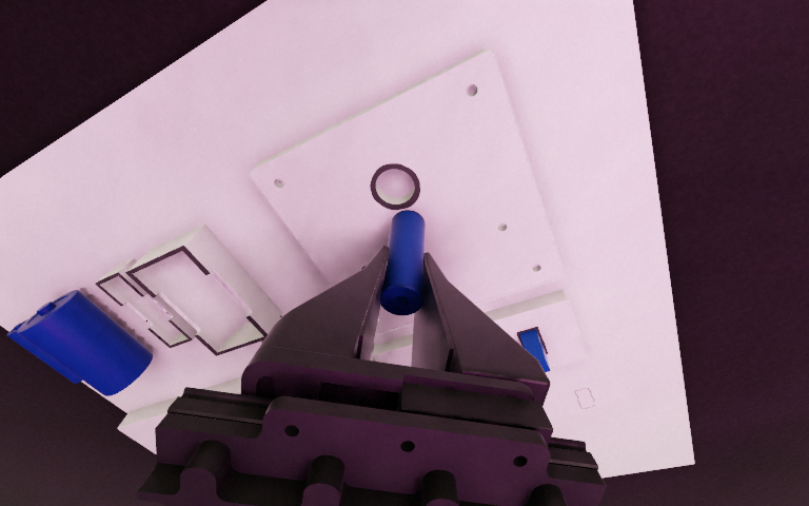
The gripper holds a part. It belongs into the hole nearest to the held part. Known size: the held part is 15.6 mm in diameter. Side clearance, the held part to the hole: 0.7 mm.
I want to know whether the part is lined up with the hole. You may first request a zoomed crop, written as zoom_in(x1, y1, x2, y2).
zoom_in(300, 90, 520, 310)
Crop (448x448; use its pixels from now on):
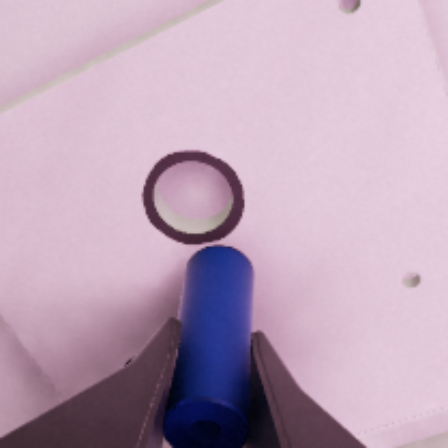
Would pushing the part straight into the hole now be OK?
Not yet. Swing the part's rear end 4° toward the camera, pivoting on its leading end. Move the part 8.1 mm left and 16.2 mm toward the camera. Then guide it straight in.
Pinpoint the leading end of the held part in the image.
[219, 273]
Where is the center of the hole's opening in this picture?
[192, 199]
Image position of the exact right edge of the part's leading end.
[254, 277]
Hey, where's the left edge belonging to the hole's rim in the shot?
[152, 193]
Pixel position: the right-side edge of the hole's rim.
[232, 204]
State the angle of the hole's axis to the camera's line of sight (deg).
25°
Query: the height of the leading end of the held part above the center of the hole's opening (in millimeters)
1.7 mm
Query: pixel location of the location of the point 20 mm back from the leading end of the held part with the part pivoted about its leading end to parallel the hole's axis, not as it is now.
[214, 322]
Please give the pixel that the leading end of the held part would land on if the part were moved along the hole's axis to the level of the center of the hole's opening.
[220, 269]
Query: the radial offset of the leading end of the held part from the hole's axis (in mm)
18.1 mm
